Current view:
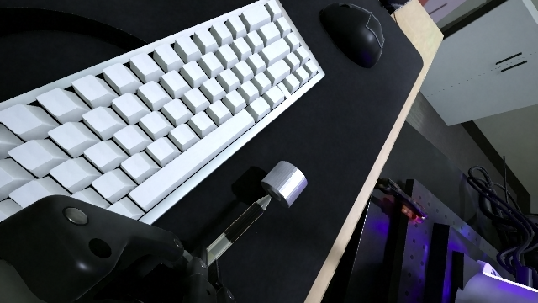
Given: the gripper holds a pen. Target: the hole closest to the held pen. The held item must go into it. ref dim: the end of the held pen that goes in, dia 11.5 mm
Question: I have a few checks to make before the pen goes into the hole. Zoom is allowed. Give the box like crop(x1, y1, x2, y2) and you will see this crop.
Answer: crop(220, 160, 320, 260)
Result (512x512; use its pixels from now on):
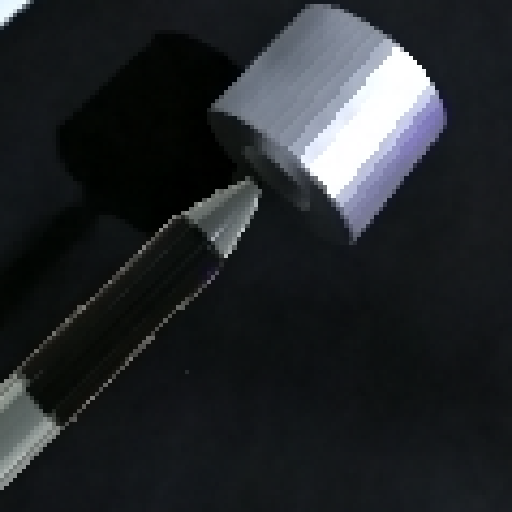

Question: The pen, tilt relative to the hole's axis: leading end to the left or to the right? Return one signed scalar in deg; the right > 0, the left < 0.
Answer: 3.8

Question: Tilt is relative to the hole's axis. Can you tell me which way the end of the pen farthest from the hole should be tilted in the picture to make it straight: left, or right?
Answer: Right

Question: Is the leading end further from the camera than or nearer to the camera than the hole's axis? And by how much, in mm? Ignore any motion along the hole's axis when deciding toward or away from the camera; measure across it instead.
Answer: Hard to tell from this view: somewhere between 4.0 mm nearer and 9.0 mm further. I'd look again from closer, or from another side.

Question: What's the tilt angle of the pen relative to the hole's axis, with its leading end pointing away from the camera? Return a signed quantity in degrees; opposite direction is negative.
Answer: -1.7
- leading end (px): (261, 179)
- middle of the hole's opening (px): (276, 177)
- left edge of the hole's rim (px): (243, 147)
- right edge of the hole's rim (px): (309, 209)
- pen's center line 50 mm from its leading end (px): (25, 412)
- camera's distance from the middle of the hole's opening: 14.8 cm
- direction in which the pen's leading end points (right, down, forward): [0.71, -0.61, 0.35]
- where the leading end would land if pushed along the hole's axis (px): (268, 170)
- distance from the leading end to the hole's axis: 1.8 mm
